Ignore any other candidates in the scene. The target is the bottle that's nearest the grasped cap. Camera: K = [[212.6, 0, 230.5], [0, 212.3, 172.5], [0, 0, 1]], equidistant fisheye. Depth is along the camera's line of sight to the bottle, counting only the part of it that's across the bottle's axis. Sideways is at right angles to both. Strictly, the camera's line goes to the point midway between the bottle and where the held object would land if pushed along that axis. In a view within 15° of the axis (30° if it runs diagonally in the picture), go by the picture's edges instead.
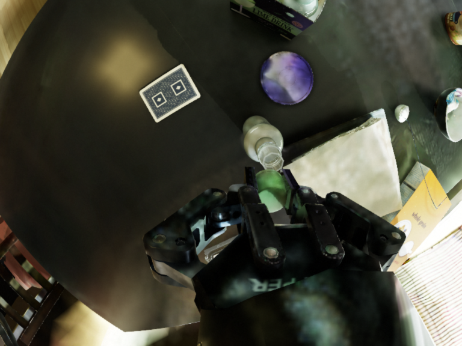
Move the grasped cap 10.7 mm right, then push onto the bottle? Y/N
No. Swing the grasped cap's tail end 5.2° right and 9.7° towards the camera, pivoting on its leading end. Then make that move, and slide it straight on.
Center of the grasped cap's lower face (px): (267, 182)
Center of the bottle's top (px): (273, 162)
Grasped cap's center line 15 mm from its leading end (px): (269, 194)
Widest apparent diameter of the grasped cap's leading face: 31 px
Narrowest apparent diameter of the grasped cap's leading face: 25 px
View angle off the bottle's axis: 22.9°
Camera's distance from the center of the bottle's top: 19.6 cm
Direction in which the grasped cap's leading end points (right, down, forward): [0.03, -0.56, 0.83]
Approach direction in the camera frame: [0.01, -0.39, 0.92]
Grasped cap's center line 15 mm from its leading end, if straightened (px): (270, 190)
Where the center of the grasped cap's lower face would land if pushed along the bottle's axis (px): (263, 168)
